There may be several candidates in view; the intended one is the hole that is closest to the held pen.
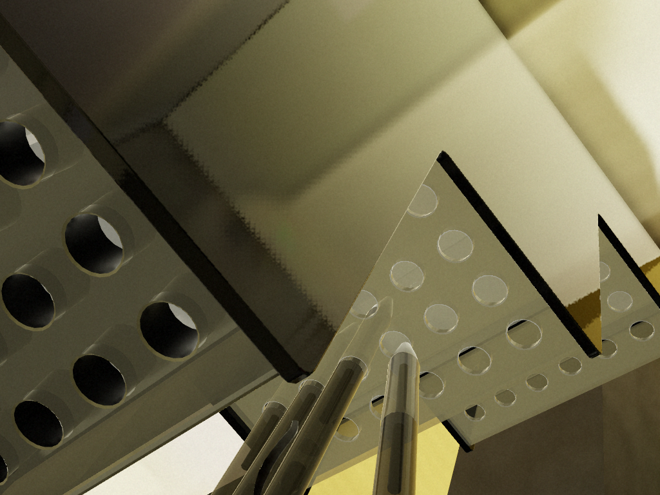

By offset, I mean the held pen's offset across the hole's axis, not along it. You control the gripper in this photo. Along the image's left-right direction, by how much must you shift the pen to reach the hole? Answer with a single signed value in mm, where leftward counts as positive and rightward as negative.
+3.4 mm
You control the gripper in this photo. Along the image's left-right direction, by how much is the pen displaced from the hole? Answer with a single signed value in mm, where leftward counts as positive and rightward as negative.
-3.4 mm
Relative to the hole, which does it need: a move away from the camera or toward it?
away
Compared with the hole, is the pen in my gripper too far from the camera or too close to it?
It's too close to the camera.
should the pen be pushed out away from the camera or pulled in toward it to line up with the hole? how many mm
pushed out away from the camera, 3.2 mm
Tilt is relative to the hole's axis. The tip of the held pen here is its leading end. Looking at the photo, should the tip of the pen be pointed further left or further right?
It should be pointed further right.
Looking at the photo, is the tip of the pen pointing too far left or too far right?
It's pointing too far left.
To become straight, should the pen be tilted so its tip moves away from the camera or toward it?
It should be tilted so its tip moves toward the camera.
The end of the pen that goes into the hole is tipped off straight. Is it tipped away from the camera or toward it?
away
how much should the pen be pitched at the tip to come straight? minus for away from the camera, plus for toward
+9°
